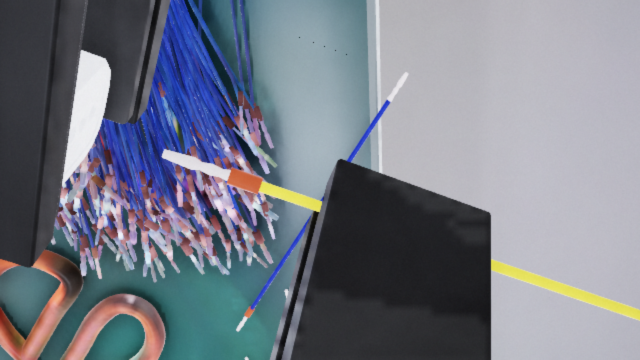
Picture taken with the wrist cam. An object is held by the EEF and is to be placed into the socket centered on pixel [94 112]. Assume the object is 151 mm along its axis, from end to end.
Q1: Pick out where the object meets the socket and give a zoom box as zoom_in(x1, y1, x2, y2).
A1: zoom_in(20, 20, 280, 280)
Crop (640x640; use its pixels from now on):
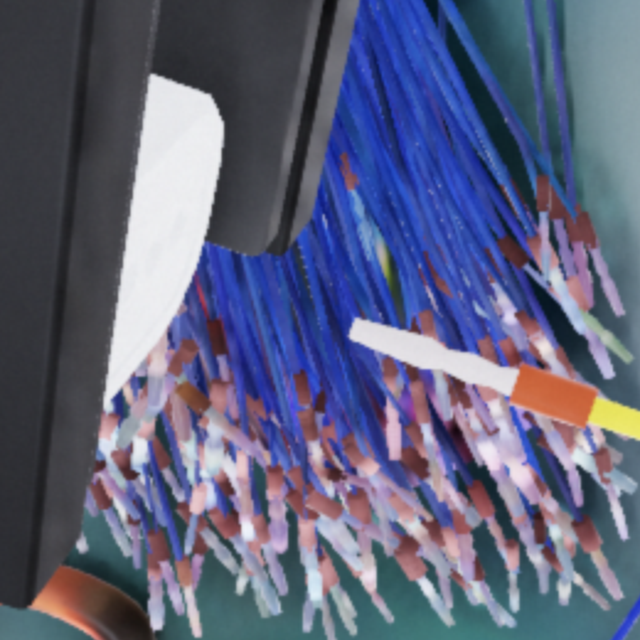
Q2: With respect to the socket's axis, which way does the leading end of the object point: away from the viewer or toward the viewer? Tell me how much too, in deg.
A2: toward, 1 deg
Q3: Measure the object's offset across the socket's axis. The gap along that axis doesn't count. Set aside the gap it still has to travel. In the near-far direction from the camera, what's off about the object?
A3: It's too far from the camera.
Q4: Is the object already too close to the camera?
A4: No
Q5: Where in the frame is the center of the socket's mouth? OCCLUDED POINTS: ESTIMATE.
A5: (182, 228)
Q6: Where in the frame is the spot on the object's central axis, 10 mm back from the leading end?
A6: (488, 374)
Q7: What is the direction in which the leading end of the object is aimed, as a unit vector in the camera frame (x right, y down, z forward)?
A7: [-0.94, -0.32, -0.10]
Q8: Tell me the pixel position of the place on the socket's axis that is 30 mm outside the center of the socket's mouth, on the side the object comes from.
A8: (600, 375)
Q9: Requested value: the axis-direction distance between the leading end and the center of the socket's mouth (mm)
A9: 12.6 mm
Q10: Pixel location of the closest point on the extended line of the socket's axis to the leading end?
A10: (359, 290)
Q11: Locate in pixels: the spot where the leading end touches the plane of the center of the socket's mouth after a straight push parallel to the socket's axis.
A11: (179, 267)
